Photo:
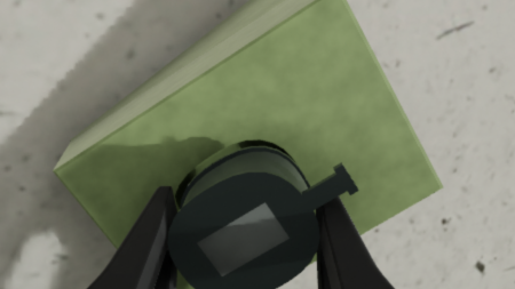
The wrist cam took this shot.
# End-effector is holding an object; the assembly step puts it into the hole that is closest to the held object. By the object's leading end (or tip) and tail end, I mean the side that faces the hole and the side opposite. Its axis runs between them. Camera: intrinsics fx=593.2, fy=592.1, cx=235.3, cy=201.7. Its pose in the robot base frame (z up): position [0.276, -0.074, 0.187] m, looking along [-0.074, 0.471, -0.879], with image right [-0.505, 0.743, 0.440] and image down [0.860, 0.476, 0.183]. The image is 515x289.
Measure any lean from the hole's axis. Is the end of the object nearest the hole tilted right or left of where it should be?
right
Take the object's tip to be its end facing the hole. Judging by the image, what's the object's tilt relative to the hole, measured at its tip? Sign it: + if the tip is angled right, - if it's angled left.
7°
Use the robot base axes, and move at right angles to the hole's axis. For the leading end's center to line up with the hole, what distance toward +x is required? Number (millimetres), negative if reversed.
+3
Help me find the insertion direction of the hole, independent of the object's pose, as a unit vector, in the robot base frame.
[-0.36, 0.19, -0.91]
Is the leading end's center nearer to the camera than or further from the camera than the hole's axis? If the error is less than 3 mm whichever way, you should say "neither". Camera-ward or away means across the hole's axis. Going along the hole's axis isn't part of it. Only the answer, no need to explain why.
nearer
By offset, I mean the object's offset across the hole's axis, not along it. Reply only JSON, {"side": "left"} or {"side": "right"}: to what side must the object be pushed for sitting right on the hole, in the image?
{"side": "left"}
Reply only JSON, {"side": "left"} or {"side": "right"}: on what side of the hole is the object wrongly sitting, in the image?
{"side": "right"}
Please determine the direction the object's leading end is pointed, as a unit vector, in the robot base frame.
[-0.41, 0.31, -0.86]
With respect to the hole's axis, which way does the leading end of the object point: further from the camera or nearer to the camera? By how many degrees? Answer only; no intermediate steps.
3° further
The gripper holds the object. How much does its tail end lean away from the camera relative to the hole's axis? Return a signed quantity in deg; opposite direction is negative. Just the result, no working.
-3
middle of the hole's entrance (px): [241, 202]
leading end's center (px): [246, 206]
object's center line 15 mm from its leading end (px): [244, 230]
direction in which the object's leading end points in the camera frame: [0.06, -0.36, 0.93]
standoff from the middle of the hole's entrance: 13 mm
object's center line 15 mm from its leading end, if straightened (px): [252, 232]
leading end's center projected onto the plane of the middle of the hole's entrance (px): [242, 187]
